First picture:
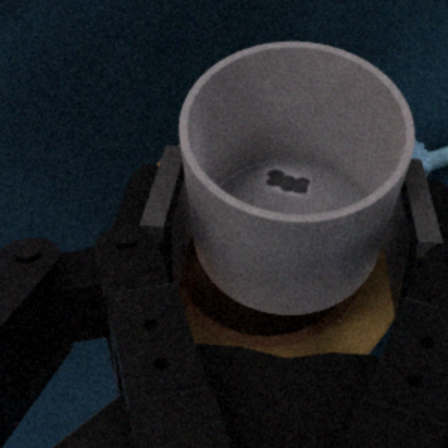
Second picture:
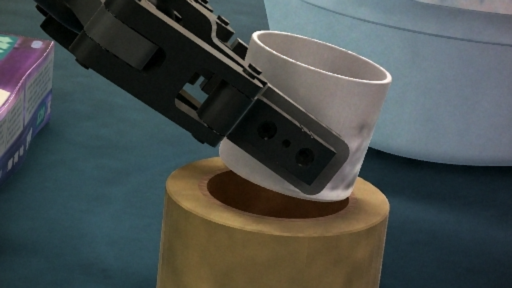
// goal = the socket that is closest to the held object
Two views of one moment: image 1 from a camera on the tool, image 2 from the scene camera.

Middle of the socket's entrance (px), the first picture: [265, 245]
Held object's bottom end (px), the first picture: [286, 235]
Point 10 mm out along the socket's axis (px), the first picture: [266, 232]
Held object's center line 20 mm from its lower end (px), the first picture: [290, 191]
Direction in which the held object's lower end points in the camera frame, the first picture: [0.00, 0.54, 0.84]
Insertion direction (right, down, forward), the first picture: [0.00, 0.36, 0.93]
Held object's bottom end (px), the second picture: [283, 176]
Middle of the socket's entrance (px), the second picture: [277, 192]
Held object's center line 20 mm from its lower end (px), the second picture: [300, 122]
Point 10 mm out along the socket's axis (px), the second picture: [281, 165]
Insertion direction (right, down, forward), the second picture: [-0.10, 0.94, 0.32]
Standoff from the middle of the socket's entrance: 8.1 mm
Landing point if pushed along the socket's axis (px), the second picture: [281, 197]
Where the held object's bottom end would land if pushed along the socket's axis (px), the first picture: [284, 246]

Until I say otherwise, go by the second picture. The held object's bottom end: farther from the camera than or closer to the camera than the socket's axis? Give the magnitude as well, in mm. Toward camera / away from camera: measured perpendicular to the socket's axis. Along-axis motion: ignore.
5.2 mm closer

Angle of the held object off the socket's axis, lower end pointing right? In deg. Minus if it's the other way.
-11

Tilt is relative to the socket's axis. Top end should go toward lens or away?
toward

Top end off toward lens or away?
away
